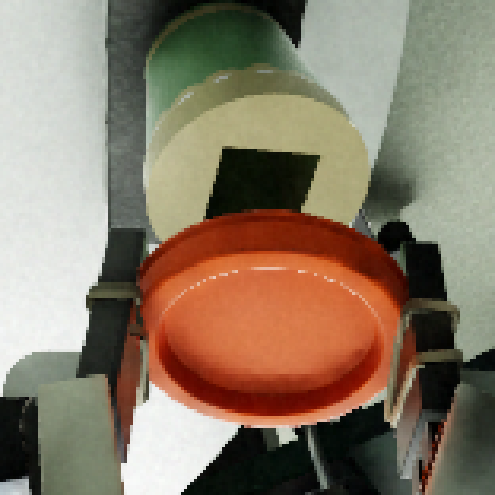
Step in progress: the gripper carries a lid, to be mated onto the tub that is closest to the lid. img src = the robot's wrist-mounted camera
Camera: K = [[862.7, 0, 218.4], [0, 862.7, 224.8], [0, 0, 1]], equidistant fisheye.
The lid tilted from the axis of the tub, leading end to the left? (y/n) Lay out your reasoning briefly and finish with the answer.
Leading end at (270, 317)
10 mm back along its center line: (269, 360)
If it were straight, that would be at (283, 359)
The difference has a component of 13.3 px to the left
At about 5.79 px/mm, that's 13.3 / 5.79 = 2.3 mm
Its rear end leans asin(2.3 / 10) = 13° that way, so its leading end points to the right
So: no
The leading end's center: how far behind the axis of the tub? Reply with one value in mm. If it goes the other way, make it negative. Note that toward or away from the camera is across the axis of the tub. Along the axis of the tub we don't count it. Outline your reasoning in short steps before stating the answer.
Leading end at (270, 317), tub at (260, 192)
Gap along the axis ≈ 29.6 mm
Pushed straight on, it lands at (238, 213)
Its miss has a component of 13.4 px away from the viewer
Scale that way ≈ 3.69 px/mm
Offset = 13.4 / 3.69 = 3.6 mm
So: 3.6
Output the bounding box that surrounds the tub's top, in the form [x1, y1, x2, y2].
[147, 94, 370, 274]
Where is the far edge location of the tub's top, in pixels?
(284, 268)
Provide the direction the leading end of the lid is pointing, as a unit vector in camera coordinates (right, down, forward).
[0.06, -0.67, 0.74]
